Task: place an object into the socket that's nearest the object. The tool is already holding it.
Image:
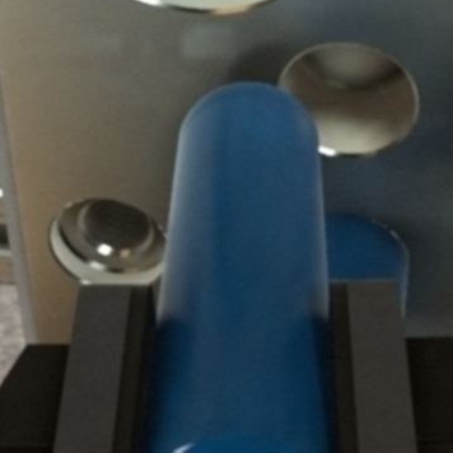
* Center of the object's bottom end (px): [249, 141]
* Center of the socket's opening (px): [347, 101]
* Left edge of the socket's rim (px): [279, 86]
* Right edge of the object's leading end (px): [317, 151]
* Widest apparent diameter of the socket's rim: 136 px
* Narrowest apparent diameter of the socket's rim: 107 px
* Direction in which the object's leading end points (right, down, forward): [-0.02, -0.39, 0.92]
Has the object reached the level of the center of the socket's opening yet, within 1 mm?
No
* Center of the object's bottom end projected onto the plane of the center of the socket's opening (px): [261, 93]
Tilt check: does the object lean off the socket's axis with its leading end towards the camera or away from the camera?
Away
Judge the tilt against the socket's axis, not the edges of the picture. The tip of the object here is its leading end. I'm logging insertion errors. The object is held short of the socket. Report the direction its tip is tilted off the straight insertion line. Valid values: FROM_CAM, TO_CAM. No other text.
FROM_CAM
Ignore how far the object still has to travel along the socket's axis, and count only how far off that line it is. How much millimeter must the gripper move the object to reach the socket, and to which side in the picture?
11.5 mm to the right
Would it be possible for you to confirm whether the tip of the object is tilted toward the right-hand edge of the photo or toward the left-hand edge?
It is tilted toward the left-hand edge.
